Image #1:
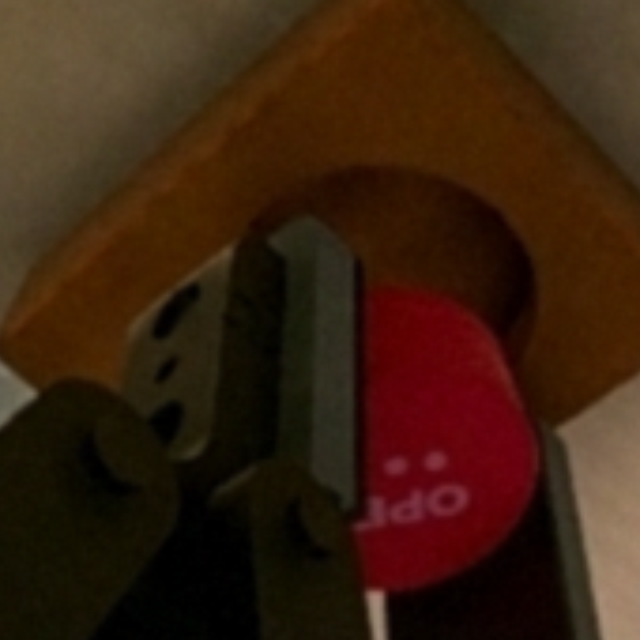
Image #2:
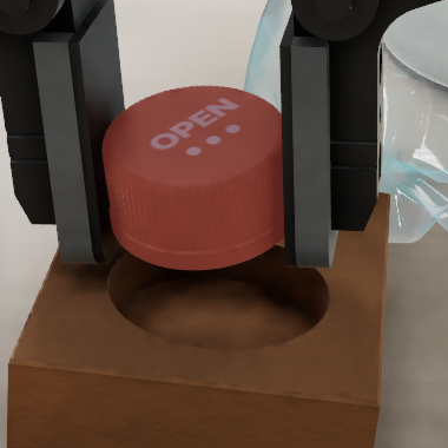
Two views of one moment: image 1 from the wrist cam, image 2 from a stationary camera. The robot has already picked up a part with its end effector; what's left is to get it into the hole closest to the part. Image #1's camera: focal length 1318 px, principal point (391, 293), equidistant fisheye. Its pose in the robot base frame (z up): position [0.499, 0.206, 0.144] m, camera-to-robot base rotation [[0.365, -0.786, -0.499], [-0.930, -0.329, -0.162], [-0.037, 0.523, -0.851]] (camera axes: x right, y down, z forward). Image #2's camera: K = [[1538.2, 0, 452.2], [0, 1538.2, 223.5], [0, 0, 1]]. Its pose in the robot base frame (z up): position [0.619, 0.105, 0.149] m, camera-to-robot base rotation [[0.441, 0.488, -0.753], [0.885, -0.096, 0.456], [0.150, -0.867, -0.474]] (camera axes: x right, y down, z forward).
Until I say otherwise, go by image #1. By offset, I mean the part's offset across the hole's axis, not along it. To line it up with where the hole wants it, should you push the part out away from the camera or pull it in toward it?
Pull in
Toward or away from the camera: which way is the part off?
Away from the camera
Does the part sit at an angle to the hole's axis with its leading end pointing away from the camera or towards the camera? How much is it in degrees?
2° away
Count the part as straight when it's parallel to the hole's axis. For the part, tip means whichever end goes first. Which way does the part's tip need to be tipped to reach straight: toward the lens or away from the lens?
Toward the lens, by 2°.
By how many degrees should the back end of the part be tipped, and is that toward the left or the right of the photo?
13°, toward the left.
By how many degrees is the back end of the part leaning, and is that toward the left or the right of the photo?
13°, toward the right.
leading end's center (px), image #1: (374, 404)
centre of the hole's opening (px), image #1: (381, 306)
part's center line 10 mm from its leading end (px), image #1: (392, 461)
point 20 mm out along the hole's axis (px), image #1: (372, 414)
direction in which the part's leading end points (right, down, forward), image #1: [-0.19, -0.51, 0.84]
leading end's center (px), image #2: (204, 211)
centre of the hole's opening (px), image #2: (219, 287)
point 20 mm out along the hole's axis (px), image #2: (230, 176)
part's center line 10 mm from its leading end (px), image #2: (198, 159)
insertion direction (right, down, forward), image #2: [-0.15, 0.87, 0.47]
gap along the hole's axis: 11.3 mm
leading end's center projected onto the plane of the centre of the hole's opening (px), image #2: (199, 272)
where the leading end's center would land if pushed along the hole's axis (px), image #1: (379, 345)
